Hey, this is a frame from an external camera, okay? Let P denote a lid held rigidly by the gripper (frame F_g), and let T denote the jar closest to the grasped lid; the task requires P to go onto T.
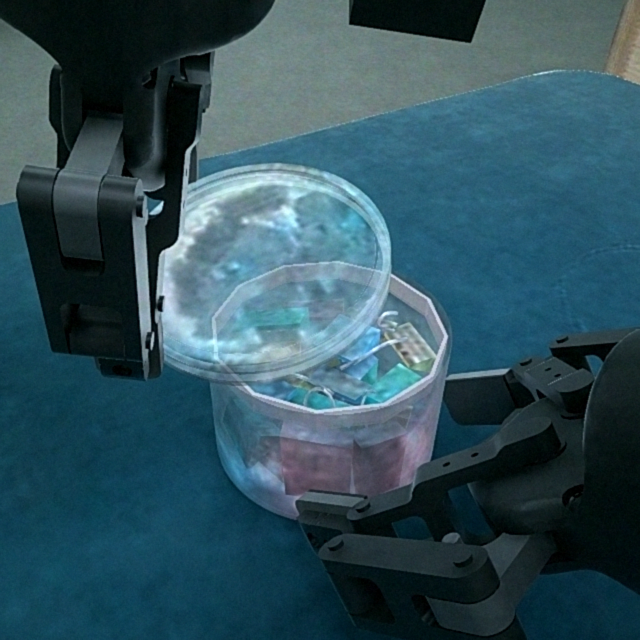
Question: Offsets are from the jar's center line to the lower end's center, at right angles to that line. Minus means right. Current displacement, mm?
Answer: 27 mm
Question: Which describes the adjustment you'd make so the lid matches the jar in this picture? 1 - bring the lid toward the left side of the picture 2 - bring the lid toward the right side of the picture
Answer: 2
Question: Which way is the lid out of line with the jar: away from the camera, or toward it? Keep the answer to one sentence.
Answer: It is out of line away from the camera.
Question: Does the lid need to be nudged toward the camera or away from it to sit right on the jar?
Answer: Toward it
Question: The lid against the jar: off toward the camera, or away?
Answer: away
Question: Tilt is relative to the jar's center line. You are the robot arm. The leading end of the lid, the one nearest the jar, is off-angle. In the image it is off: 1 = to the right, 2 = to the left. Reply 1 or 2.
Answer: 1
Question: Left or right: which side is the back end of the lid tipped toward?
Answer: Left
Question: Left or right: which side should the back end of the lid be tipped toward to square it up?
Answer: Right
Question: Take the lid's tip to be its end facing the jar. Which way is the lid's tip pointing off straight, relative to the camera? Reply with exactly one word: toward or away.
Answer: away
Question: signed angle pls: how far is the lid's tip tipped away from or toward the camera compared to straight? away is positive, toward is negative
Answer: +13°
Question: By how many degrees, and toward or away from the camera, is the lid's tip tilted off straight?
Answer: 13 degrees, away from the camera.
